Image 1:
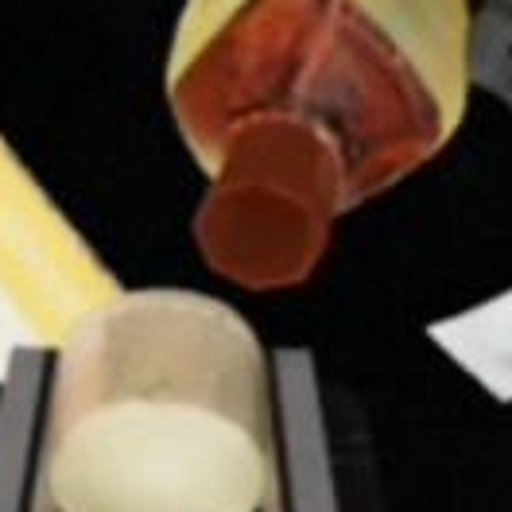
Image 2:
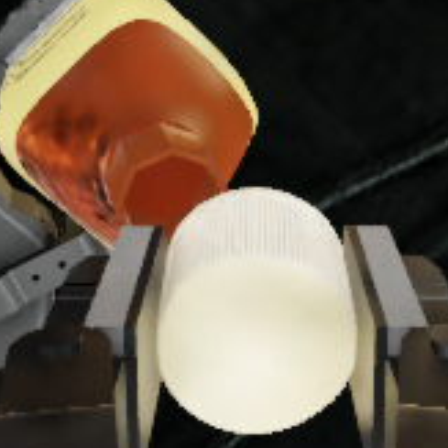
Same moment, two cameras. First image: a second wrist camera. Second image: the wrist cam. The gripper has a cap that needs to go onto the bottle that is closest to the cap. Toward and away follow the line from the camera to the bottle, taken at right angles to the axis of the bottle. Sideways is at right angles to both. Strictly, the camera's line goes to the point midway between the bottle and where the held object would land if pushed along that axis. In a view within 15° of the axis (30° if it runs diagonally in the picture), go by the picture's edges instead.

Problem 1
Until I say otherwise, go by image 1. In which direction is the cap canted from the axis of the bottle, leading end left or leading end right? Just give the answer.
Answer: Left

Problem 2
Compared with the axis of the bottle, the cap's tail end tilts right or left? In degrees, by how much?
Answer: Right, 13°

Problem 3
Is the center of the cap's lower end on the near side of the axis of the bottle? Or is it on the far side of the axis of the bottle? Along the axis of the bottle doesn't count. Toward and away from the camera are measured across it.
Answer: Far side

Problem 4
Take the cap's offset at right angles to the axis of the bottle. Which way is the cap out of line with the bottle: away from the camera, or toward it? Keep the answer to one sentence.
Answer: It is out of line away from the camera.

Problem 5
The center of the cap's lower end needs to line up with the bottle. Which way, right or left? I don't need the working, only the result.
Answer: Right

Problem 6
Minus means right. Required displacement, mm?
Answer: -8.0 mm

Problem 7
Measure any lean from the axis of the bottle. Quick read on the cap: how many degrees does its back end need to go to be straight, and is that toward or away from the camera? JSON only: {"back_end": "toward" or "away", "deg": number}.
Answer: {"back_end": "away", "deg": 6}

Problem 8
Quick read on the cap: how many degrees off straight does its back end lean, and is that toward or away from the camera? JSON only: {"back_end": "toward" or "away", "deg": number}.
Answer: {"back_end": "toward", "deg": 6}
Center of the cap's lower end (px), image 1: (159, 364)
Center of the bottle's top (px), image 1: (257, 235)
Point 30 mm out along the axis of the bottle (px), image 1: (222, 341)
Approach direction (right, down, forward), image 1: [0.20, -0.47, 0.86]
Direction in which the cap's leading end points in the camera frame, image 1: [-0.05, -0.44, 0.90]
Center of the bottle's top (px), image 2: (173, 205)
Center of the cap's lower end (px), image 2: (257, 270)
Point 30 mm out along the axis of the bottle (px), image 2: (201, 262)
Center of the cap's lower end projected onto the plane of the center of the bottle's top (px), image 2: (213, 199)
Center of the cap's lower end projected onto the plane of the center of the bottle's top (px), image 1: (212, 231)
